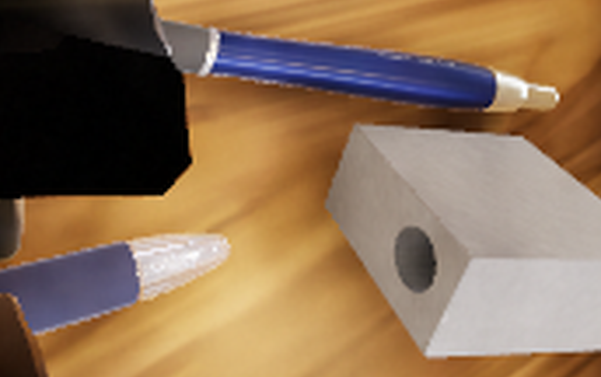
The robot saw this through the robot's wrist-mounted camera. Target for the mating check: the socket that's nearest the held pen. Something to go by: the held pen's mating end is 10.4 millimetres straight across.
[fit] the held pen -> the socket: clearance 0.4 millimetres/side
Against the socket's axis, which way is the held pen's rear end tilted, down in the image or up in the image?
down
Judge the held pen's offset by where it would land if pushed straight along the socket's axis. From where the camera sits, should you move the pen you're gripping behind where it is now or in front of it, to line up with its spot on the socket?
In front
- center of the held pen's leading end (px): [224, 246]
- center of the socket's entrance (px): [414, 258]
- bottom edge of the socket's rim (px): [418, 293]
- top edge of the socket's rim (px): [410, 224]
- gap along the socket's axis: 31 mm
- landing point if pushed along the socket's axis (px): [379, 248]
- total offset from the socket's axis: 10 mm
